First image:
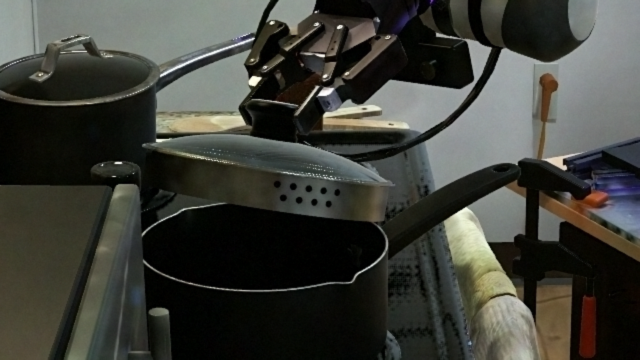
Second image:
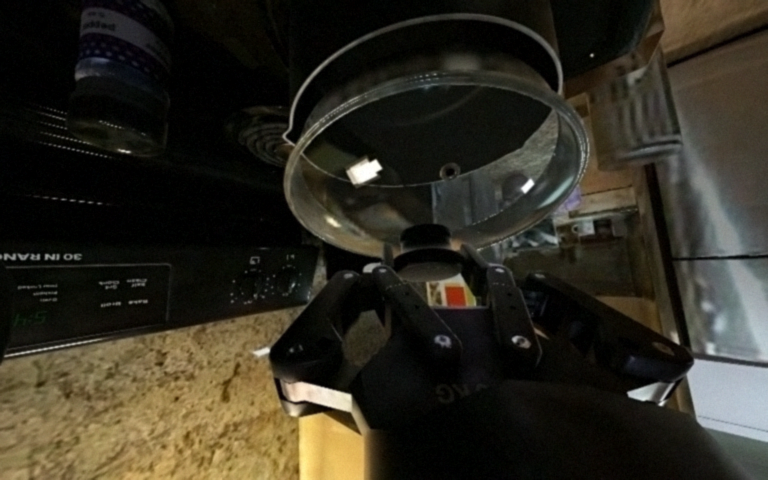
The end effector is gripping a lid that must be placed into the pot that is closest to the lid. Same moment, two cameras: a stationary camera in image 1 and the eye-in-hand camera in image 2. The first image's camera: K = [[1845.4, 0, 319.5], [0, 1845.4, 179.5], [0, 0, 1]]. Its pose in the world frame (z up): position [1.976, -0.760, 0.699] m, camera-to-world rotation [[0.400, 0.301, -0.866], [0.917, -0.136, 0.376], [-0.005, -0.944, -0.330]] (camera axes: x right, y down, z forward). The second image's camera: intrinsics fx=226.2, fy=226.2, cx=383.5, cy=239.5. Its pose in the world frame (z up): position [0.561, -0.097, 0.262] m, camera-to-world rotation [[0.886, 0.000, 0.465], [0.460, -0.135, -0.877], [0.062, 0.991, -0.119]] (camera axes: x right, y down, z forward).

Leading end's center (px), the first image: [263, 201]
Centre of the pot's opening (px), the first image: [262, 243]
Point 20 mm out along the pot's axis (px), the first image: [262, 220]
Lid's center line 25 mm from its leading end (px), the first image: [268, 170]
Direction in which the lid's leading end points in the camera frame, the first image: [-0.16, 0.99, 0.04]
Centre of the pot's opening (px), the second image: [415, 143]
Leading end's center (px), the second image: [420, 183]
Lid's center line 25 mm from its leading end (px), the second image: [422, 208]
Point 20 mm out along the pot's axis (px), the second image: [417, 165]
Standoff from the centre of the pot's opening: 36.5 mm
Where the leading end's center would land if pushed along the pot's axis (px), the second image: [416, 143]
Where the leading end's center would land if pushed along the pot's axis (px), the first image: [263, 243]
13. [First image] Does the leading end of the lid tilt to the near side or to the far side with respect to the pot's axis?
Near side
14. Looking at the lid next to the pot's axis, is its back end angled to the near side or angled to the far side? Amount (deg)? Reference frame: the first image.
Far side, 17°
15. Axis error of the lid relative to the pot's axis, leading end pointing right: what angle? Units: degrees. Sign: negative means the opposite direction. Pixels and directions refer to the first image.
-10
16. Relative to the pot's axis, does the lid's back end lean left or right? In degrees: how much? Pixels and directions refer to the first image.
Right, 10°
